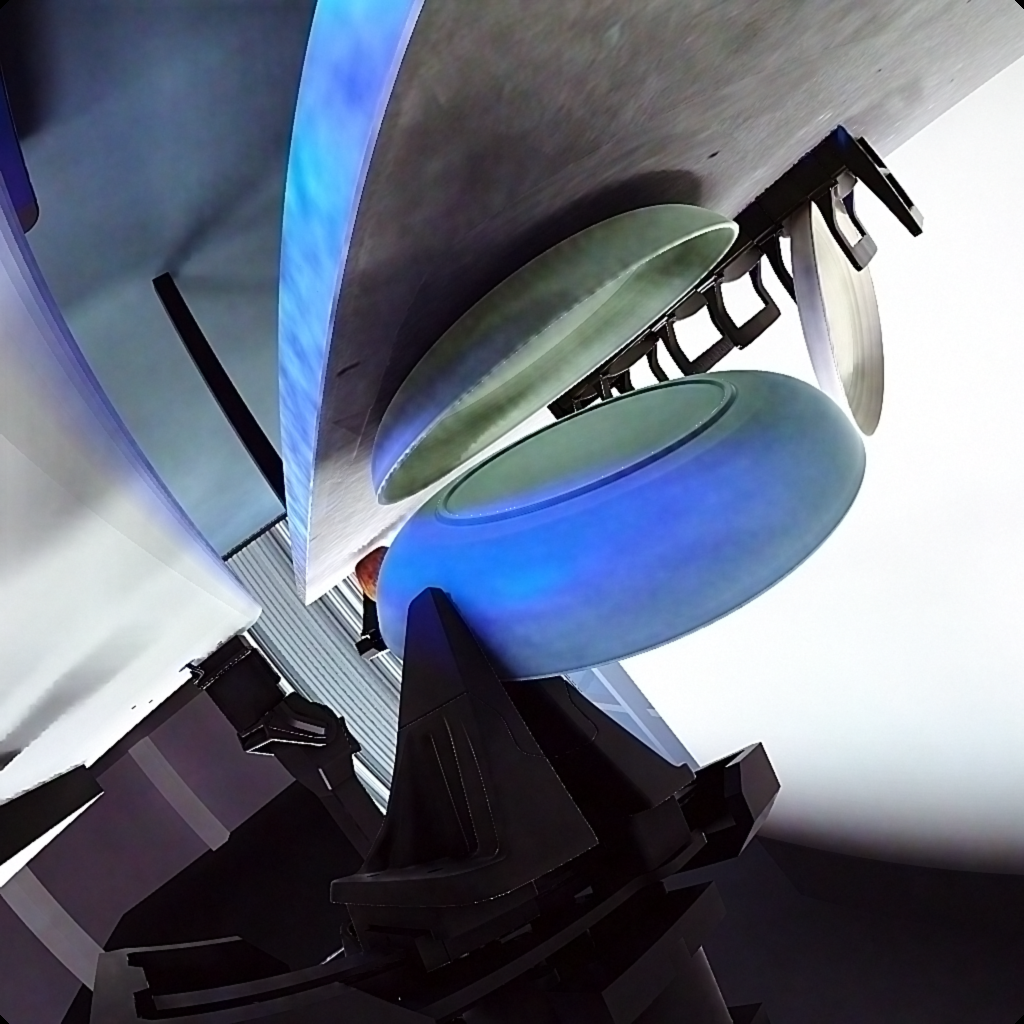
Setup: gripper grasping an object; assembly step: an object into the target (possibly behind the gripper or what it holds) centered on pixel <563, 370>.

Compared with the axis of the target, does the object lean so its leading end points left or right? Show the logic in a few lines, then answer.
Leading end at (579, 437)
20 mm back along its center line: (599, 483)
If it were straight, that would be at (611, 479)
The difference has a component of 12.5 px left
At about 2.59 px/mm, that's 12.5 / 2.59 = 4.8 mm
Its tail end leans asin(4.8 / 20) = 14° that way, so its leading end points right
Final answer: right

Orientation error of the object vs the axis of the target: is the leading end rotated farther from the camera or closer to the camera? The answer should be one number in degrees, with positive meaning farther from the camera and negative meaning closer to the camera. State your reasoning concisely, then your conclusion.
If it were straight, the object would be seen about 90° from end-on
It's seen about 102° from end-on
Its tail end leans 102 - 90 = 12° farther from the camera, so its leading end points closer to the camera
Final answer: -12
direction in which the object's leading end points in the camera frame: [-0.42, -0.86, -0.28]
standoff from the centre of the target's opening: 27.6 mm
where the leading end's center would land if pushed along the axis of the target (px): (535, 380)
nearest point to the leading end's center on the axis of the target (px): (602, 419)
